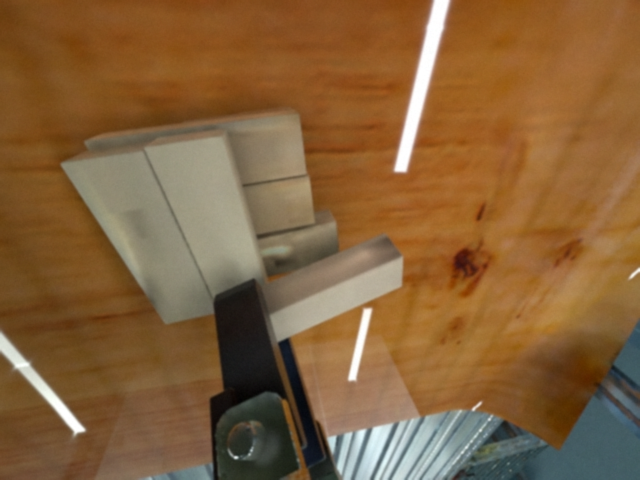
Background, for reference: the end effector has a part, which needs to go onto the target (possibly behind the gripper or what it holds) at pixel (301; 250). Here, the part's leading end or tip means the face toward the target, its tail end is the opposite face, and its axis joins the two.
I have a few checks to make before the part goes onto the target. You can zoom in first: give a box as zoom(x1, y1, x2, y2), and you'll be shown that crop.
zoom(160, 120, 470, 430)
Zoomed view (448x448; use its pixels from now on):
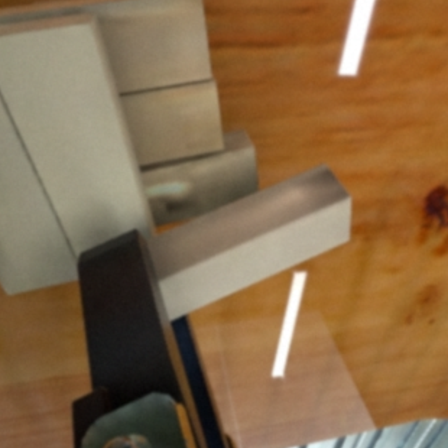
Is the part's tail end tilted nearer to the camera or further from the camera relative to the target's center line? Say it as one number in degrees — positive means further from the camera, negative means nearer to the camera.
13
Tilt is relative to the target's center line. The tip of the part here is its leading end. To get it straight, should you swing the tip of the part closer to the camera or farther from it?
farther
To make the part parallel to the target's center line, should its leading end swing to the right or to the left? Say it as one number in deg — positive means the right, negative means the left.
6
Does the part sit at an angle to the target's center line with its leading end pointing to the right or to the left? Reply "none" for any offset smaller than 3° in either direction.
left
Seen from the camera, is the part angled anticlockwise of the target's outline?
Yes
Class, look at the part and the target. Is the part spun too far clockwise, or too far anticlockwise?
anticlockwise
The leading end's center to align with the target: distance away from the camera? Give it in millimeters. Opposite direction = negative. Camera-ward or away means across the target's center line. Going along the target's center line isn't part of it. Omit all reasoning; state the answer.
-4.1
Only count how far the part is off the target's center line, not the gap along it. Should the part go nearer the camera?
Yes
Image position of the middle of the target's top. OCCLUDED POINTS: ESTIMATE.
(204, 188)
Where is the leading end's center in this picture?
(218, 233)
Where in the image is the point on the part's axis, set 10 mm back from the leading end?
(229, 259)
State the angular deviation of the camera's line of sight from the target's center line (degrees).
35°
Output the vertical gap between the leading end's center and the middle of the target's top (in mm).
19.3 mm
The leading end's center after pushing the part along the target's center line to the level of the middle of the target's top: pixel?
(208, 197)
